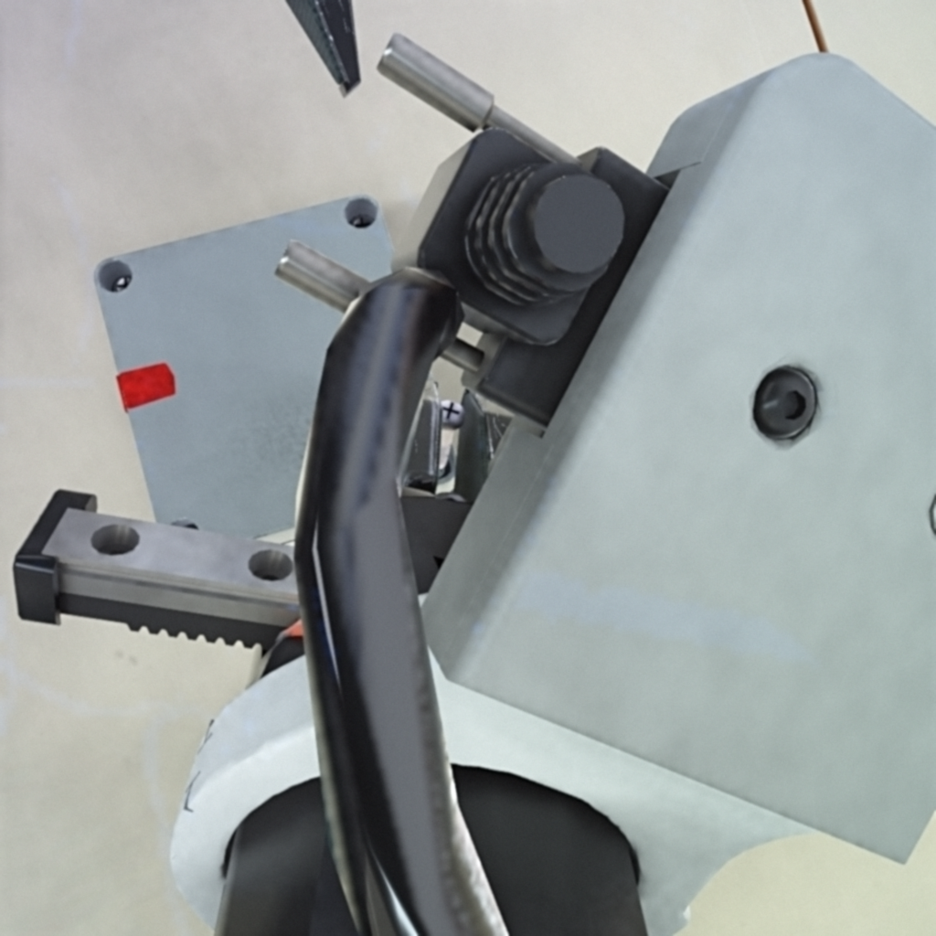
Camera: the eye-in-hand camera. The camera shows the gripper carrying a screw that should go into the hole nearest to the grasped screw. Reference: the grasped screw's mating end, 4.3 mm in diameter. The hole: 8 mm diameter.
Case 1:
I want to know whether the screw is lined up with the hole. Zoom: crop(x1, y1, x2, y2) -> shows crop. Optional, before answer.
crop(380, 380, 500, 500)
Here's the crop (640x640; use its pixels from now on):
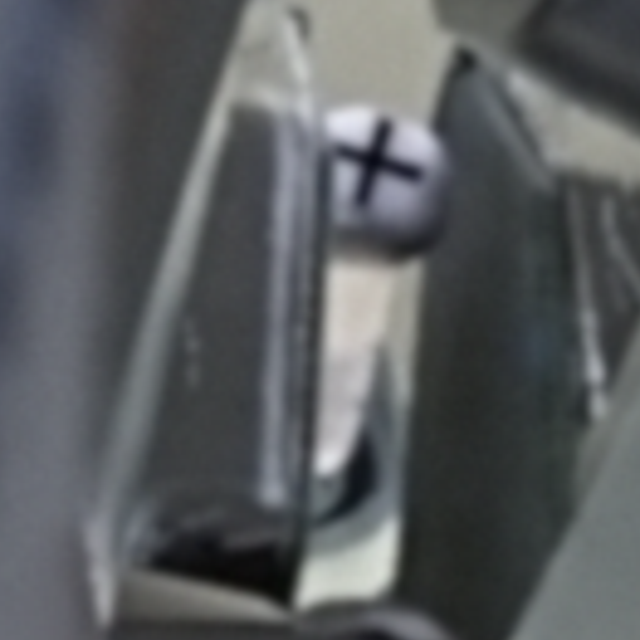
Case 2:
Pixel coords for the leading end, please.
(304, 443)
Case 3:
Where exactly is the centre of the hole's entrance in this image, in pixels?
(300, 442)
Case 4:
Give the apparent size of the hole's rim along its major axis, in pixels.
179 px
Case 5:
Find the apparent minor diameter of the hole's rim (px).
174 px
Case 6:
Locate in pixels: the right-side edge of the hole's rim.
(390, 443)
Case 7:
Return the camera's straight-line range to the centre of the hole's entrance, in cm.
20.9 cm
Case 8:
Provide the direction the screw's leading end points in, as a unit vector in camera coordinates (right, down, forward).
[-0.15, 0.48, 0.87]
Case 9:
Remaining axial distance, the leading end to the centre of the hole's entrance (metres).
Unclear when looking along the axis: about 0.0000 to 0.0200 m. A look from the side would settle it.
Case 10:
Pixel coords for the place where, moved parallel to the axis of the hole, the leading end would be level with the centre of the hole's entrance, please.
(303, 451)
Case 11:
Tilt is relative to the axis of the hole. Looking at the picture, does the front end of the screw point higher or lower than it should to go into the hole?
lower
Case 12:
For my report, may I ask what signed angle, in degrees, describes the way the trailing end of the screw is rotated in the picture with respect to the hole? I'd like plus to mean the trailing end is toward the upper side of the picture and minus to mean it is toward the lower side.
+20°
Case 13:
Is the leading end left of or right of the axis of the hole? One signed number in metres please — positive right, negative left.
0.0001
